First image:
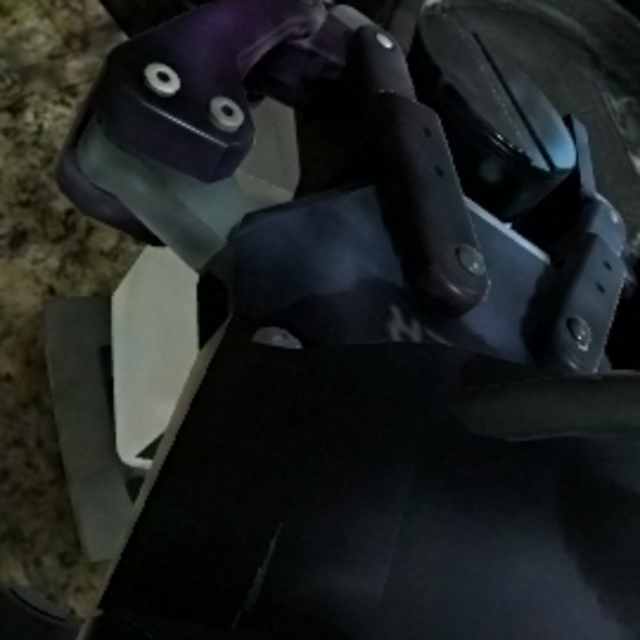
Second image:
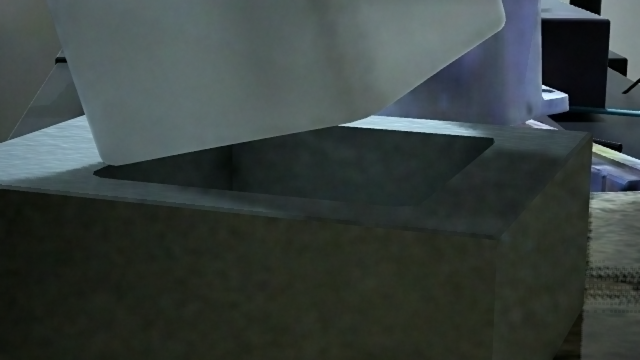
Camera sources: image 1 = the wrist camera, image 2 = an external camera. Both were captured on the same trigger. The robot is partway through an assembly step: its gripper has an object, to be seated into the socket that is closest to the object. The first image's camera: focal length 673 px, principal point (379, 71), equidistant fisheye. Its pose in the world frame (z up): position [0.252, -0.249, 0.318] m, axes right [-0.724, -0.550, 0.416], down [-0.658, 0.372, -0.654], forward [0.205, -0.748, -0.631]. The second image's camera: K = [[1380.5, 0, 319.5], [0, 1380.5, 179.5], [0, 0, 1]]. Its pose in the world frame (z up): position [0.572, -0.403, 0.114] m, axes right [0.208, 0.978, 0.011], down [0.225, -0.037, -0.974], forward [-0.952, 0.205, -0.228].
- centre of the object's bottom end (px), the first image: (198, 388)
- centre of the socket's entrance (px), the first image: (199, 404)
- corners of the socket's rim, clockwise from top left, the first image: (93, 327), (259, 311), (308, 474), (130, 508)
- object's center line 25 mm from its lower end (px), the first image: (228, 361)
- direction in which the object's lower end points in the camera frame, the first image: [-0.61, 0.70, 0.39]
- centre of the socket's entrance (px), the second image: (306, 155)
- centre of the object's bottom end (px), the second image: (312, 95)
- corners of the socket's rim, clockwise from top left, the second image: (81, 176), (225, 116), (501, 138), (415, 209)
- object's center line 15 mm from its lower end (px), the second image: (292, 31)
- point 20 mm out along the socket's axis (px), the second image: (307, 70)
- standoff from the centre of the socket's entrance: 15.0 mm
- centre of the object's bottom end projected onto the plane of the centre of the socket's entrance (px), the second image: (311, 159)
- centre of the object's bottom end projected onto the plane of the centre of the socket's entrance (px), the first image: (191, 397)
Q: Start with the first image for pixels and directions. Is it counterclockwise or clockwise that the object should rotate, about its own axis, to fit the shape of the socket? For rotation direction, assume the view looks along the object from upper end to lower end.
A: counterclockwise
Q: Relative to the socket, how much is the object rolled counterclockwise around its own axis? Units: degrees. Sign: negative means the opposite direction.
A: -11
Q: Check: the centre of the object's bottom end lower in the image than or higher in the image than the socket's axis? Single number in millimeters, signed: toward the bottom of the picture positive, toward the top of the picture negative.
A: -2.3
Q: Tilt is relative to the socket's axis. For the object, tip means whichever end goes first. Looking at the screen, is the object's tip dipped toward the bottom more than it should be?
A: Yes
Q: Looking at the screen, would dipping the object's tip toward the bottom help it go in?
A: No
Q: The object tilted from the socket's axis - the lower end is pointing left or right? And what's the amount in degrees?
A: 13° left
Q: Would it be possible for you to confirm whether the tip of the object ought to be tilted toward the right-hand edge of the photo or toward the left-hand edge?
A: It ought to be tilted toward the right-hand edge.
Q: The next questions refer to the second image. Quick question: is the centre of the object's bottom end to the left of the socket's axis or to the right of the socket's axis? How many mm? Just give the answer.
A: 1.2 mm right
